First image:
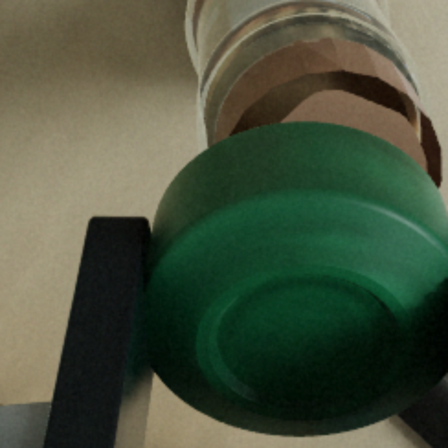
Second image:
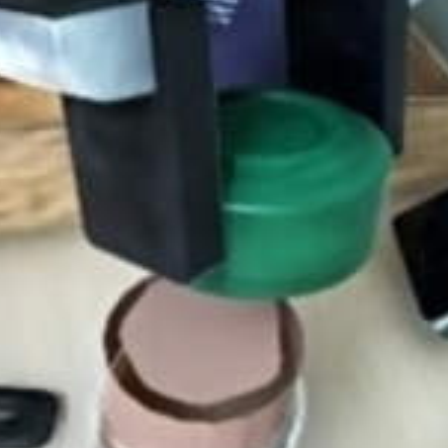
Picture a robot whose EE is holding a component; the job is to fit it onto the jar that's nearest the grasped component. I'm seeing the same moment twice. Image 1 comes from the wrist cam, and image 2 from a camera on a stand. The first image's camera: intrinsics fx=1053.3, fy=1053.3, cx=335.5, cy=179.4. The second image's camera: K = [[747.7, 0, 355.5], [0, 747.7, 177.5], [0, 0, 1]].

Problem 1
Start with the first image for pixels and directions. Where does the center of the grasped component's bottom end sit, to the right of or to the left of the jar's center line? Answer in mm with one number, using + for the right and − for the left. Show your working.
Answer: Leading end at (302, 244), jar at (334, 181)
Gap along the axis ≈ 23.1 mm
Pushed straight on, it lands at (288, 173)
Its miss has a component of 42.8 px to the left
Scale that way ≈ 6.42 px/mm
Offset = 42.8 / 6.42 = 6.7 mm
Final answer: -6.7

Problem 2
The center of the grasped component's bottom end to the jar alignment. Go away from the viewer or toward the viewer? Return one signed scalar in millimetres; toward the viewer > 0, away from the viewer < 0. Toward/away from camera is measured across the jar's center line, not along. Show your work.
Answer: The first image: leading end at (302, 244), jar at (334, 181)
The second image: leading end at (257, 224), jar at (205, 331)
Let g be the gap along the axis, d the offset away from the first image's camera, and s the offset to the right in the first image
s ≈ -6.7 mm
In the first image it looks 7.0 mm out along the axis: 0.45 g + 0.89 d + 0.04 s = 7.0
In the second image it looks 18.0 mm out along the axis: 0.63 g + 0.35 d - 0.7 s = 18.0
Solving: g = 23.1 mm, d = -3.5 mm
Final answer: -3.5

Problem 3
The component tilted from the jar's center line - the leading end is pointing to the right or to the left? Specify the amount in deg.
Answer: right, 6 degrees

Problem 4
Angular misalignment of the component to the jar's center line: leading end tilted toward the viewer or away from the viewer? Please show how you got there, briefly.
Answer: Leading end at (302, 244)
10 mm back along its center line: (303, 294)
If it were straight, that would be at (309, 282)
The difference has a component of 11.1 px away from the viewer
At about 6.71 px/mm, that's 11.1 / 6.71 = 1.7 mm
Its back end leans asin(1.7 / 10) = 10° that way, so its leading end points toward the viewer
Final answer: toward

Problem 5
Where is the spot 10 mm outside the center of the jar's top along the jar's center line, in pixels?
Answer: (342, 210)

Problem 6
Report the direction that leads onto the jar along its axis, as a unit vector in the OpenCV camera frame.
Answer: [-0.12, -0.43, 0.90]

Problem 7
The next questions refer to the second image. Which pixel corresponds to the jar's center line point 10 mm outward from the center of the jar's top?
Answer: (211, 293)

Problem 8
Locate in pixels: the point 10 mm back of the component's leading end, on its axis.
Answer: (260, 172)

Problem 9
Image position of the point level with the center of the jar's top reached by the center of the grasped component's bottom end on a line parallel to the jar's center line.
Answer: (241, 315)

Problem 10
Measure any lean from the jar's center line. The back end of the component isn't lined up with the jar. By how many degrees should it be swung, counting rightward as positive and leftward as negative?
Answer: +6°

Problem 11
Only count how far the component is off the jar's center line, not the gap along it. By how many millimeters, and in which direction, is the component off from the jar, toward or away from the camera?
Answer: 4.7 mm away from the camera

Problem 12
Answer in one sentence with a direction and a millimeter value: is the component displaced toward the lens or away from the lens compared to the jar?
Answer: It is displaced 4.7 mm away from the lens.
